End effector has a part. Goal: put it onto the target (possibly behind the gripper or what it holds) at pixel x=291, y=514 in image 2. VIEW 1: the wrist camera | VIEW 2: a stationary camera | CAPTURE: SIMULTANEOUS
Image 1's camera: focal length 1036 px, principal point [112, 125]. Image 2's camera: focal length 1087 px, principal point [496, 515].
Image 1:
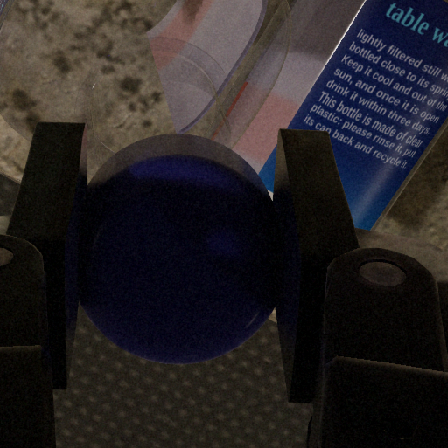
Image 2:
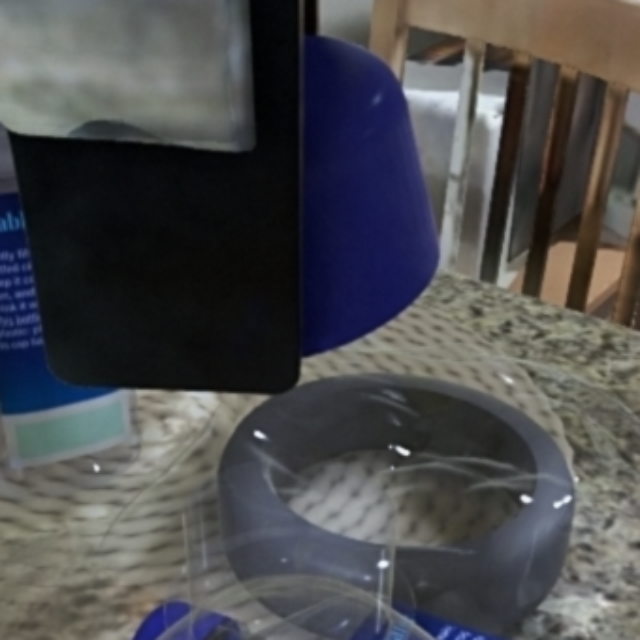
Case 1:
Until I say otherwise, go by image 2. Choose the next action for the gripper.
Tilt the part's back end 15° right and 6° away from the camera, pivoting on its leading end. Shift the part 1.5 mm away from the camera. Then guide it straight on.
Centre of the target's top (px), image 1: [163, 144]
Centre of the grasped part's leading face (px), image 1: [175, 231]
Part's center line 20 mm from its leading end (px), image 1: [178, 268]
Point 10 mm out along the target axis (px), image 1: [169, 168]
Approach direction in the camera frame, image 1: [-0.07, -0.41, 0.91]
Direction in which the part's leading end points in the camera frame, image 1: [0.04, -0.16, 0.99]
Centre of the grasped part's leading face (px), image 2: [291, 277]
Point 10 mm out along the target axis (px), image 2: [291, 445]
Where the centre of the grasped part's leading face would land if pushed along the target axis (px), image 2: [292, 522]
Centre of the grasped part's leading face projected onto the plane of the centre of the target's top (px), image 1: [154, 145]
